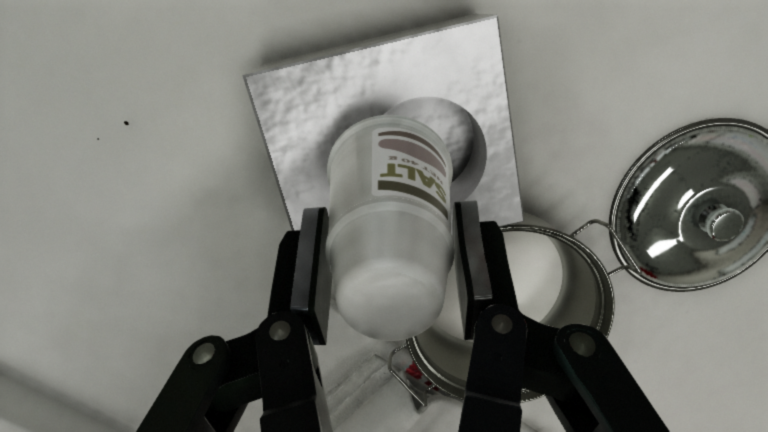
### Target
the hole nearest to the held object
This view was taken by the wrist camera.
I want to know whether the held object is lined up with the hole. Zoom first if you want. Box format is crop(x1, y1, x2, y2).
crop(260, 40, 580, 360)
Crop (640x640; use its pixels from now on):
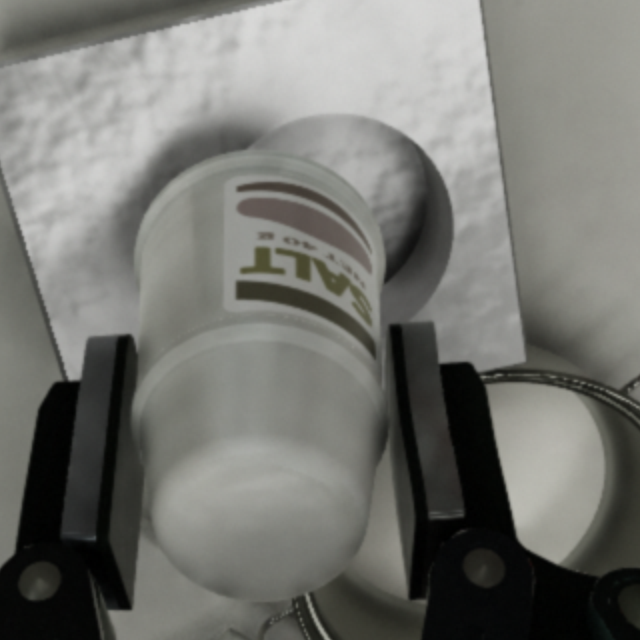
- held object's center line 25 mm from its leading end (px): (257, 340)
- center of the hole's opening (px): (331, 237)
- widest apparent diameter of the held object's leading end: 249 px
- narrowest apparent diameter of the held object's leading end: 215 px

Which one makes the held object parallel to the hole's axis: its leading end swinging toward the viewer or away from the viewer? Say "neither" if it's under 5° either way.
away

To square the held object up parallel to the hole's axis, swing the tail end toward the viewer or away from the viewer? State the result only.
toward
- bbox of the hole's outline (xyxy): [208, 113, 453, 351]
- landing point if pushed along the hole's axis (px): (254, 234)
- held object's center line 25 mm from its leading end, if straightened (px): (266, 309)

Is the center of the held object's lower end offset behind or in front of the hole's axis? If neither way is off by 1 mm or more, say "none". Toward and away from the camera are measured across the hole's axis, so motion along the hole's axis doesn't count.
in front

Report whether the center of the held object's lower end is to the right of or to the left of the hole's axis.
left
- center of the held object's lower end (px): (259, 264)
